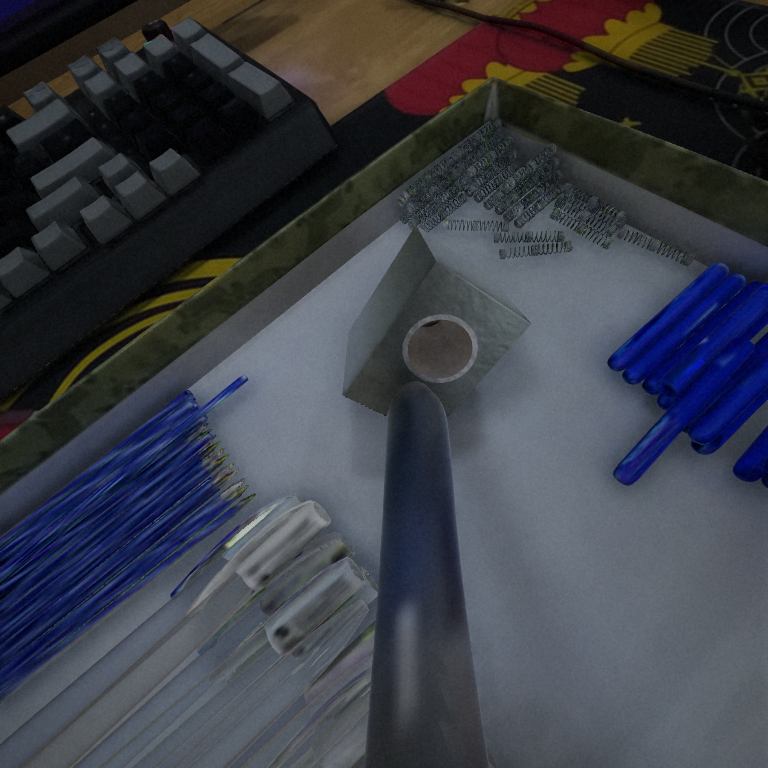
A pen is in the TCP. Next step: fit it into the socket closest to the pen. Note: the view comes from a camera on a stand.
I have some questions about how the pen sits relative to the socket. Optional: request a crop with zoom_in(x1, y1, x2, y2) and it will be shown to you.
zoom_in(320, 300, 600, 580)
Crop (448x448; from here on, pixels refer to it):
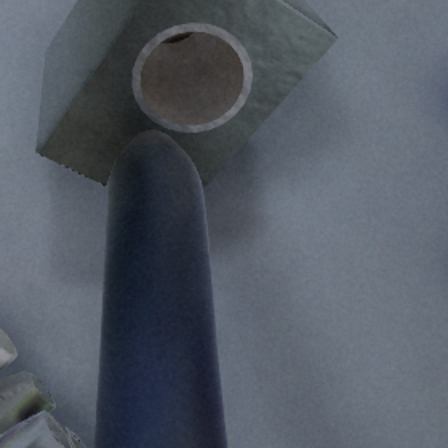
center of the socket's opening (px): (192, 81)
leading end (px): (152, 146)
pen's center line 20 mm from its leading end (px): (155, 230)
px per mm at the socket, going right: 6.7
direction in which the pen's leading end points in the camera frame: [0.05, -0.52, 0.85]
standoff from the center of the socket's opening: 3.3 mm
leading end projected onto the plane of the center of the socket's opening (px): (150, 134)
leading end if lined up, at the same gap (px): (195, 91)
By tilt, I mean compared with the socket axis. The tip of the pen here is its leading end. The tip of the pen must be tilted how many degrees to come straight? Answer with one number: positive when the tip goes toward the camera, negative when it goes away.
+3°
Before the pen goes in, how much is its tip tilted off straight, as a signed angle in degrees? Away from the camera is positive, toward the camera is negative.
+3°
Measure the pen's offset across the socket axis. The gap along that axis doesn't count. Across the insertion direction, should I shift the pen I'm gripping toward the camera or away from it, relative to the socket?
I should shift it toward the camera.
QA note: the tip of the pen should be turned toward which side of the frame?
Left
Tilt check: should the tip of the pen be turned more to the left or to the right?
left
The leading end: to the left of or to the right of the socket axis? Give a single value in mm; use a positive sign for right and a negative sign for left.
-8.3
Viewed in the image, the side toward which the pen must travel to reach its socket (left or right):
Right
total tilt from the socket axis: 5 deg
